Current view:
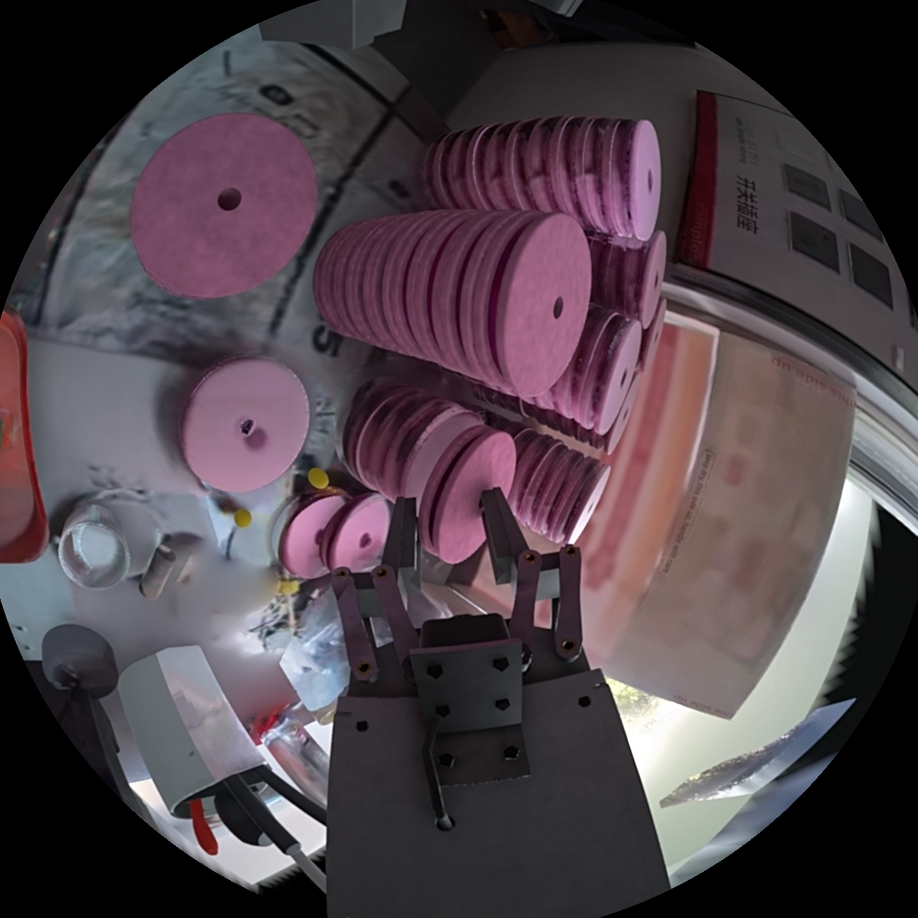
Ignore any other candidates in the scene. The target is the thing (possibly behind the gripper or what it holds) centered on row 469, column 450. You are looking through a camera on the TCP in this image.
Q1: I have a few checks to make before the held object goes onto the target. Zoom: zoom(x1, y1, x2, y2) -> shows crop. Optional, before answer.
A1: zoom(320, 330, 550, 560)
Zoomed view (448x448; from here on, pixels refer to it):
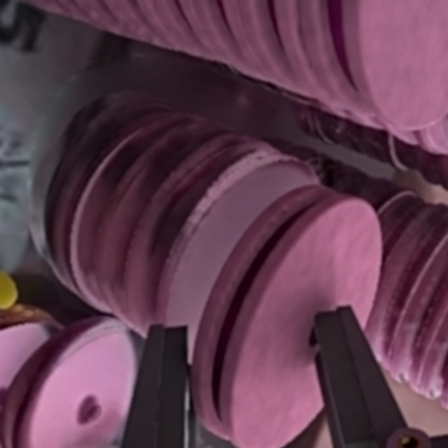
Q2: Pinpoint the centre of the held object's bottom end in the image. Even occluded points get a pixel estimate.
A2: [276, 313]
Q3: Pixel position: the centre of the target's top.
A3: [254, 271]
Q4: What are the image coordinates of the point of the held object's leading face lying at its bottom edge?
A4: [220, 433]
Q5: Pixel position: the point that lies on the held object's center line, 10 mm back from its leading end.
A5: [302, 324]
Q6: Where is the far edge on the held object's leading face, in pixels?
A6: [320, 336]
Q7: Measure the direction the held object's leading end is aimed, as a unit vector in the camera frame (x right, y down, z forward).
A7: [-0.82, -0.33, 0.47]
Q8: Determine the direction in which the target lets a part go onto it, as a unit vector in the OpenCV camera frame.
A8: [-0.76, -0.41, 0.50]
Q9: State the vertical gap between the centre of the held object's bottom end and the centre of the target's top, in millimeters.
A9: 24.8 mm
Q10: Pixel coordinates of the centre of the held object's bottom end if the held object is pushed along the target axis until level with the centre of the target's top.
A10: [221, 280]
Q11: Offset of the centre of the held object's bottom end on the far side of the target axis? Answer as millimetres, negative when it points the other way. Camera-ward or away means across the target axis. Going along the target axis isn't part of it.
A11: -16.1
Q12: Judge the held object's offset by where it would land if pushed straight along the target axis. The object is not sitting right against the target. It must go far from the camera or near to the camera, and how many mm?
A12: Far from the camera, by 16.1 mm.
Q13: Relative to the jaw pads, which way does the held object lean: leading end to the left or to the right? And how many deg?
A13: Left, 49 degrees
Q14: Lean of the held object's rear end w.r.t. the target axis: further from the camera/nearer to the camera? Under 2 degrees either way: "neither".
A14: neither
